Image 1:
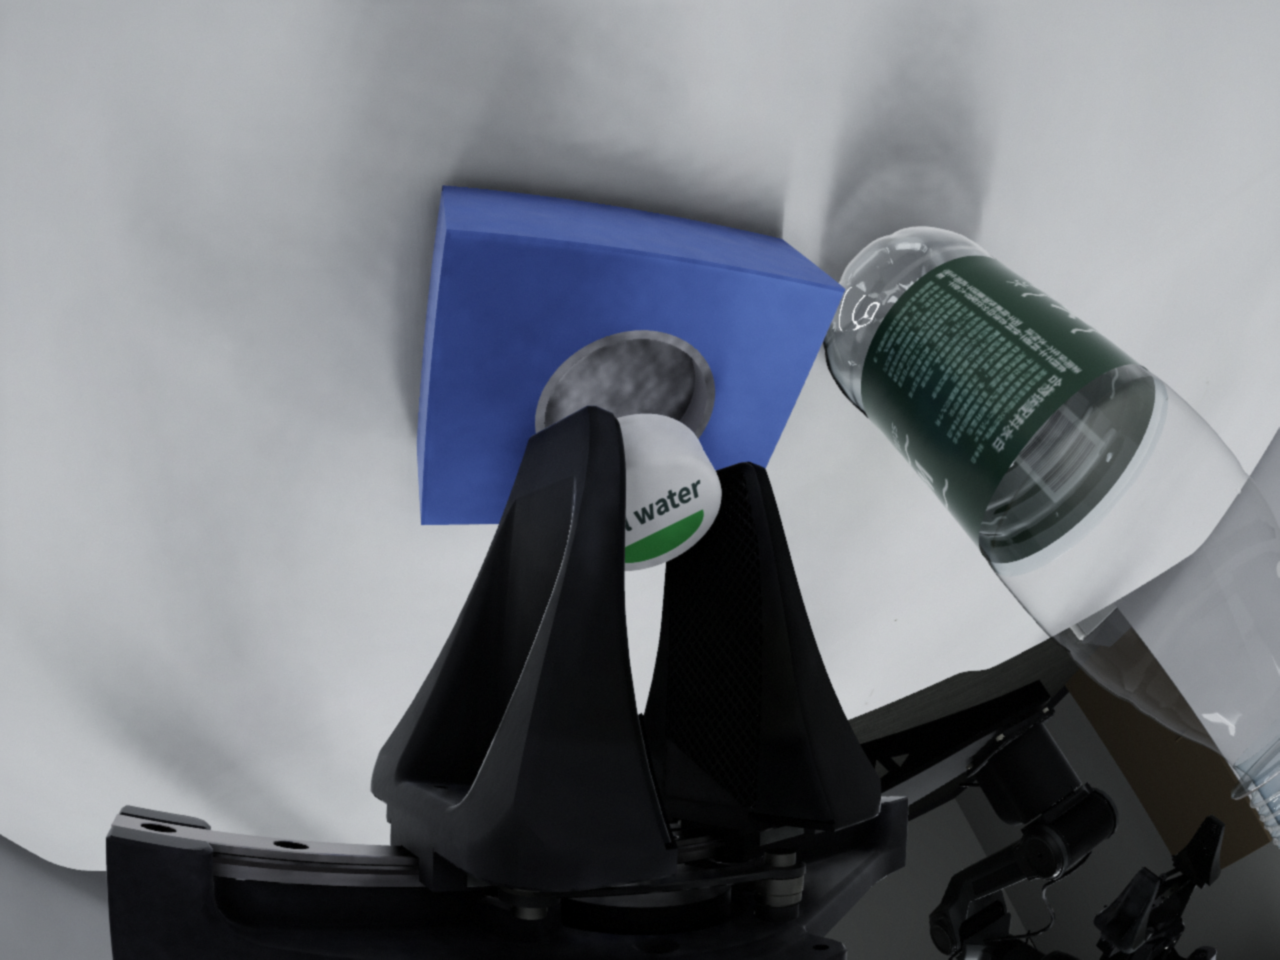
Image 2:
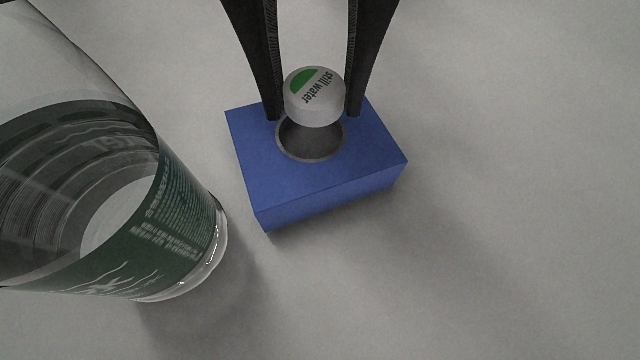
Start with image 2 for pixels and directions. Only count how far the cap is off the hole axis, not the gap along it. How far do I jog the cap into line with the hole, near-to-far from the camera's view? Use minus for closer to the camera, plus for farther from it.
-5.2 mm

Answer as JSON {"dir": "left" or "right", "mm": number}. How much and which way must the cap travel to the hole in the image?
{"dir": "left", "mm": 1.8}

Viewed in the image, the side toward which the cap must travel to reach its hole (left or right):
Left

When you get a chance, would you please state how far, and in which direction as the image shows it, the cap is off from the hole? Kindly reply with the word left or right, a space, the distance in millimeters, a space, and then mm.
right 1.8 mm
